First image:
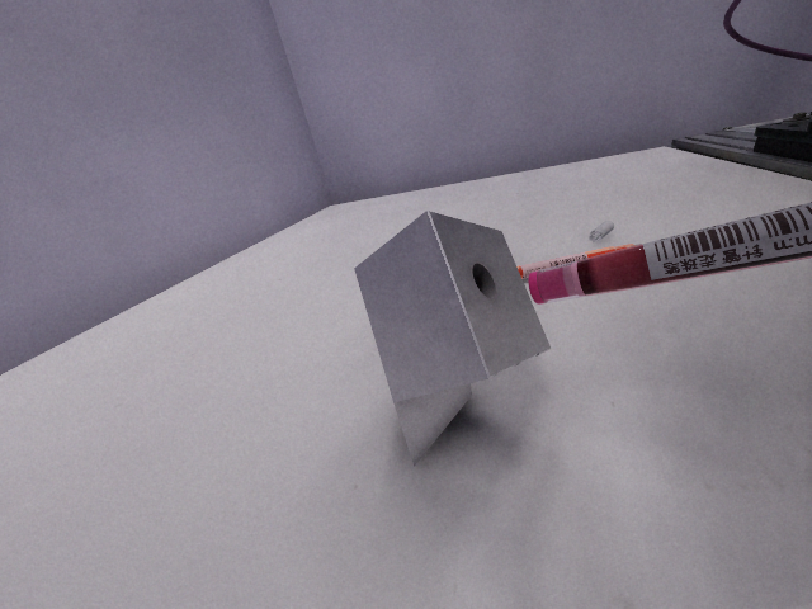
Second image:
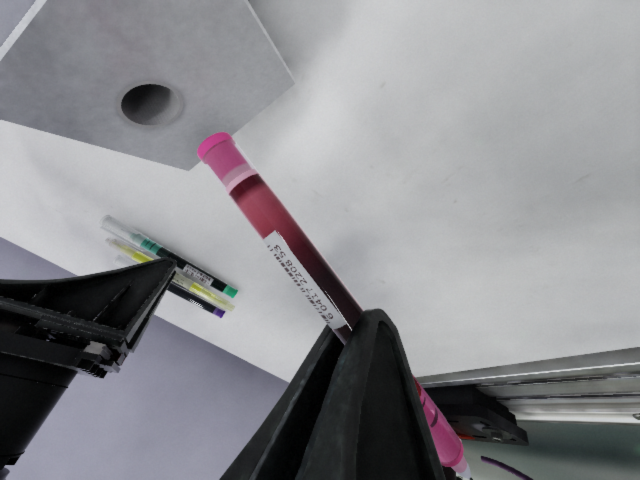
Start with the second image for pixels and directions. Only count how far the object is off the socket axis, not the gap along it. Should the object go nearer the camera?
Yes
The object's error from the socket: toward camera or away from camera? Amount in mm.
Away from camera, 4.5 mm.
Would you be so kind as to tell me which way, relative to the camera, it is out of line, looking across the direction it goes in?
Away from the camera
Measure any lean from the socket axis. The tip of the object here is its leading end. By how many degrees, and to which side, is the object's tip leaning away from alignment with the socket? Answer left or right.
8 degrees, left
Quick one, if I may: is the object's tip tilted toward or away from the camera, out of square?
Toward
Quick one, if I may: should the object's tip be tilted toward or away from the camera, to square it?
Away
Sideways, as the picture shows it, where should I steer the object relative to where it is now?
Further left
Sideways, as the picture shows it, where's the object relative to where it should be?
Too far right
